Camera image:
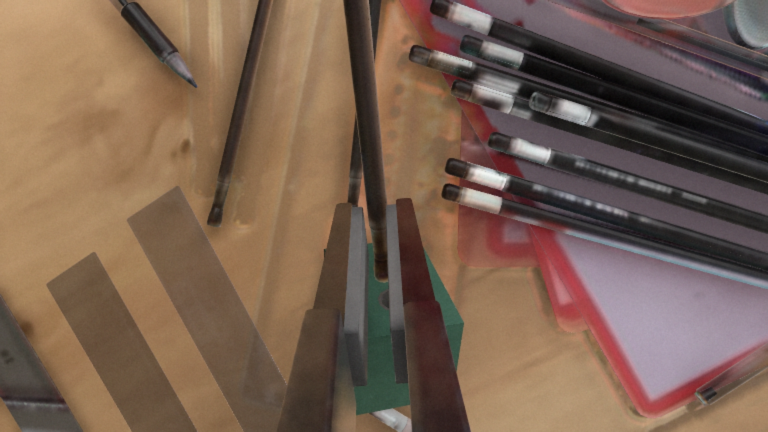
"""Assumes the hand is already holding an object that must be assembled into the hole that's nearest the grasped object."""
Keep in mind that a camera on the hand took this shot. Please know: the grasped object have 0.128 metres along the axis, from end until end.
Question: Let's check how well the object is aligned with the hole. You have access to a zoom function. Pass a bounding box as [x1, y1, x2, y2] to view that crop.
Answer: [290, 150, 510, 370]
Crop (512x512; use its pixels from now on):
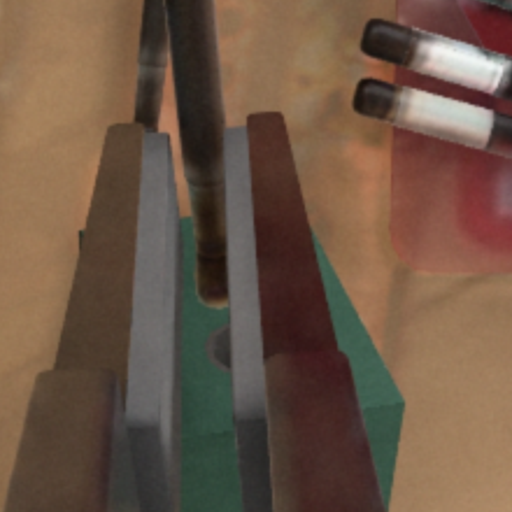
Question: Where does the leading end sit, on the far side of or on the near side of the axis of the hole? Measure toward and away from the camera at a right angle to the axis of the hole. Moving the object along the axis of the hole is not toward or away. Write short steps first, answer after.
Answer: Leading end at x=219, y=293, hole at x=245, y=348
Gap along the axis ≈ 14.7 mm
Pushed straight in, it lands at x=215, y=377
Its miss has a component of 31.1 px to the near side
Scale that way ≈ 4.91 px/mm
Offset = 31.1 / 4.91 = 6.3 mm
=> near side
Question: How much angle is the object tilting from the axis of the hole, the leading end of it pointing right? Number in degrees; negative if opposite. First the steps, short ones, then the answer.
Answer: Leading end at x=219, y=293
30 mm back along its center line: x=199, y=95
If it were straight, that would be at x=228, y=92
The difference has a component of 28.5 px left
At about 8.58 px/mm, that's 28.5 / 8.58 = 3.3 mm
Its tail end leans asin(3.3 / 30) = 6° that way, so its leading end points right
=> 6
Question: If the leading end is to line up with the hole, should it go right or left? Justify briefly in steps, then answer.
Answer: Leading end at x=219, y=293, hole at x=245, y=348
Gap along the axis ≈ 14.7 mm
Pushed straight in, it lands at x=215, y=377
Its miss has a component of 27.5 px left
Scale that way ≈ 7.24 px/mm
Offset = 27.5 / 7.24 = 3.8 mm
=> right
